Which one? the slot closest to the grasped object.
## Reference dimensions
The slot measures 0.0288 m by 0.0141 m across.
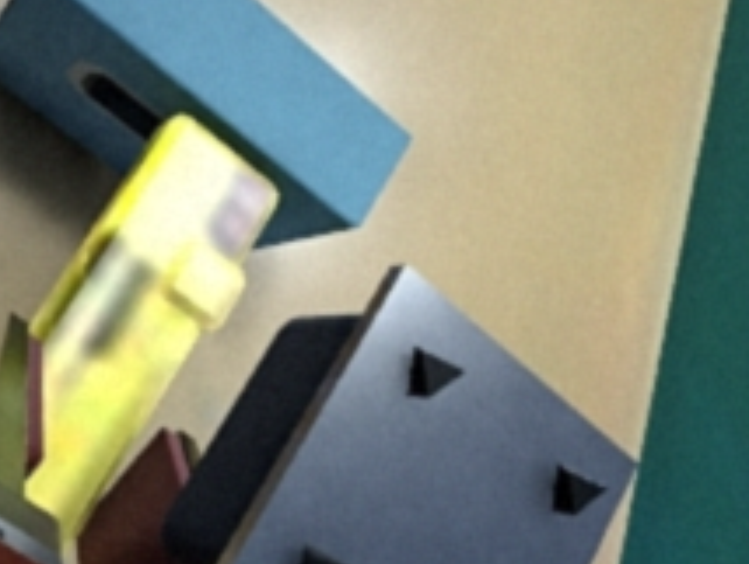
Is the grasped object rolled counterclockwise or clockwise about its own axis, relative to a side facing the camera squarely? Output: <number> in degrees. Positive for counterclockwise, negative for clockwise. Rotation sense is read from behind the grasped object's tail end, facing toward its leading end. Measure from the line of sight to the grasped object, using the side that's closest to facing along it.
-16

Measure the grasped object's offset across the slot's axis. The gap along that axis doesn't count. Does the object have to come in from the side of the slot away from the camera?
No

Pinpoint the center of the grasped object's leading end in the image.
(226, 154)

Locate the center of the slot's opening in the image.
(145, 124)

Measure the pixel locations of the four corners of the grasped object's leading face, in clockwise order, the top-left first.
(166, 117), (184, 107), (285, 190), (264, 196)

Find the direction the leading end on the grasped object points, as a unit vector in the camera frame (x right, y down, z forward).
[0.49, -0.83, 0.25]

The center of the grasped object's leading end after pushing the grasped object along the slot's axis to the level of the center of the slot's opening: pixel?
(232, 143)

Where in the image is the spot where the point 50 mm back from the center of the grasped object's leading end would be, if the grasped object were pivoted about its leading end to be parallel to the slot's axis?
(72, 391)
